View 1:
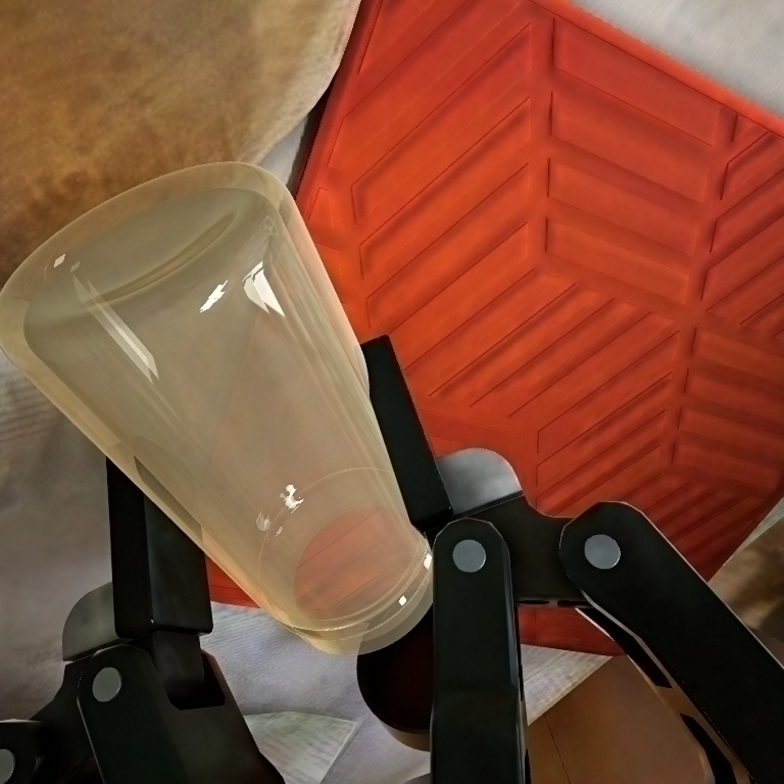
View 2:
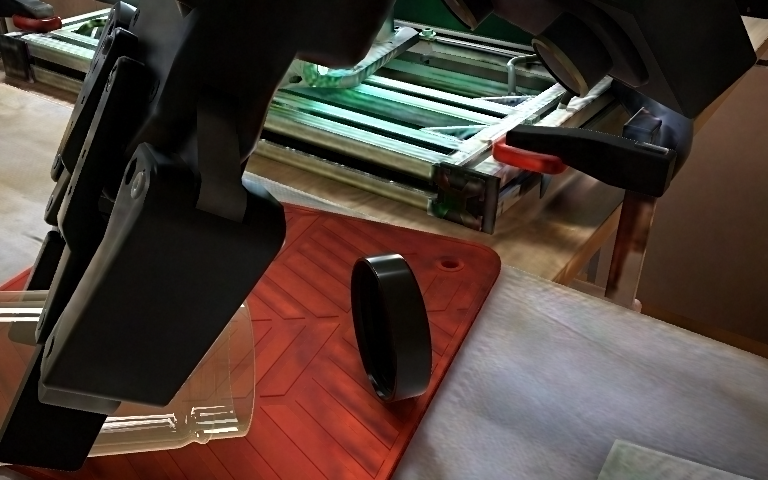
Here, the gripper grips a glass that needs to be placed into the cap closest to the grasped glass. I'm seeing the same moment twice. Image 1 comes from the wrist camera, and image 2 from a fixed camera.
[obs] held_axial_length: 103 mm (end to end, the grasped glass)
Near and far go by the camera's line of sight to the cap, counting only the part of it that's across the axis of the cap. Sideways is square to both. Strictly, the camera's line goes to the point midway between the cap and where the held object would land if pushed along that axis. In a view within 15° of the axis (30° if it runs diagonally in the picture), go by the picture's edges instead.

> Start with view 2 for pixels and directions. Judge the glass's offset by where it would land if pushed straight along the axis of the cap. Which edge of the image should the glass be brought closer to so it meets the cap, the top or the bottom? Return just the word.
top
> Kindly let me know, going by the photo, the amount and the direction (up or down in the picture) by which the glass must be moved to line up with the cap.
Up, 2 mm
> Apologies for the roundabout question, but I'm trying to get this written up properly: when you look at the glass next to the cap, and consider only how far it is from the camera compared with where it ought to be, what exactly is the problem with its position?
It's too close to the camera
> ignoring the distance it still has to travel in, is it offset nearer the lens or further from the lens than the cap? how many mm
nearer the lens, 6 mm
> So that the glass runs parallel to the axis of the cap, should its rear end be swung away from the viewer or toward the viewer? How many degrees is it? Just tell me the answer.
away, 6 deg
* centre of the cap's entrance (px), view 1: [431, 649]
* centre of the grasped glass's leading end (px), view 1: [361, 569]
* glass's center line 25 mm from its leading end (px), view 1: [326, 518]
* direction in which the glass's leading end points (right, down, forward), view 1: [0.29, 0.68, 0.67]
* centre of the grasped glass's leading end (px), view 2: [240, 362]
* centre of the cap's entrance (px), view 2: [371, 329]
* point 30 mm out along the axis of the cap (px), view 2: [284, 346]
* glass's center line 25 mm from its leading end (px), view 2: [157, 367]
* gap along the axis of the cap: 45 mm
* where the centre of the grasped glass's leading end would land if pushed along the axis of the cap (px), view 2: [377, 335]
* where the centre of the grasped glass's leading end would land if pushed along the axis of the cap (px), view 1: [414, 660]
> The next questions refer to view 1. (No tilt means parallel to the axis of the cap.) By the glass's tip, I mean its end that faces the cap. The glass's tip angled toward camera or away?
away
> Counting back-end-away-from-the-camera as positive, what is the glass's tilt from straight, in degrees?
-10 degrees
